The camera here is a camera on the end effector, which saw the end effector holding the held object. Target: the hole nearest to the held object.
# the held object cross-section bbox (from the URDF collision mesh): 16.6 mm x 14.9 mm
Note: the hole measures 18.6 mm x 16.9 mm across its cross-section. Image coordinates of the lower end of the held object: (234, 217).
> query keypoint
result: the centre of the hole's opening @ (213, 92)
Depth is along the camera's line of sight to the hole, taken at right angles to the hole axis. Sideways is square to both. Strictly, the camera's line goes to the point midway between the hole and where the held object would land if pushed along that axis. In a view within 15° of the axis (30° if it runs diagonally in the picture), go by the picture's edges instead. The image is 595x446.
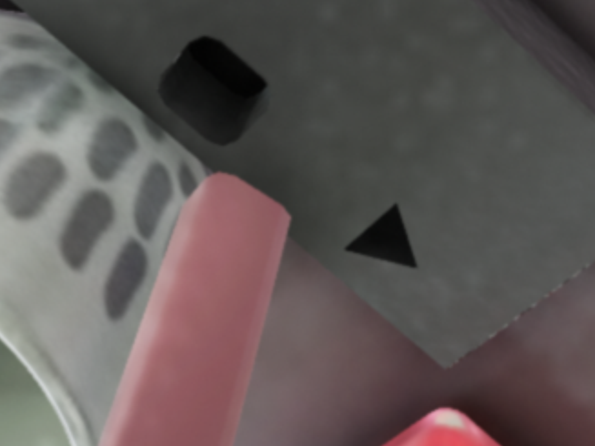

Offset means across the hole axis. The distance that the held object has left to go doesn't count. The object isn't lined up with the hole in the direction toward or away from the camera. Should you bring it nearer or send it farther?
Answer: Nearer
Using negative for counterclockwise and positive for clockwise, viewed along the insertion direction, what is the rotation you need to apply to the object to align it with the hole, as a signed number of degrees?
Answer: +5°
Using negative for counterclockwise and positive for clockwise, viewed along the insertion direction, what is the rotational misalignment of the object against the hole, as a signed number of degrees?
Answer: -5°
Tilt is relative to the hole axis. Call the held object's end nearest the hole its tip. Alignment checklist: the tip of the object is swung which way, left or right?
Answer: left
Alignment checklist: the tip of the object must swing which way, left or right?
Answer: right
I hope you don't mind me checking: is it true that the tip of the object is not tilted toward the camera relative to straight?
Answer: No
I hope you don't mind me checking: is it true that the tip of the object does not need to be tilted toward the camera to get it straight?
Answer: Yes
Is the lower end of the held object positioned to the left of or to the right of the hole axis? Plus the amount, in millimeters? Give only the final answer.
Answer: 13.2 mm right
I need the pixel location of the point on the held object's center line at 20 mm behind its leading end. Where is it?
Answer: (210, 297)
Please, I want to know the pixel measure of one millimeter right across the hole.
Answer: 5.5
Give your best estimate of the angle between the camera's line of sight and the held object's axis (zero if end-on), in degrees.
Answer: 41
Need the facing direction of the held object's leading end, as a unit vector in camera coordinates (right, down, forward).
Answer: [0.24, -0.70, 0.67]
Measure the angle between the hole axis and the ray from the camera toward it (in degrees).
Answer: 27
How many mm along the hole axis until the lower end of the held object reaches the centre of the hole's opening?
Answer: 27.0 mm
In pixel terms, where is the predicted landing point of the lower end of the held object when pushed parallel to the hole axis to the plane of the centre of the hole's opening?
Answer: (266, 146)
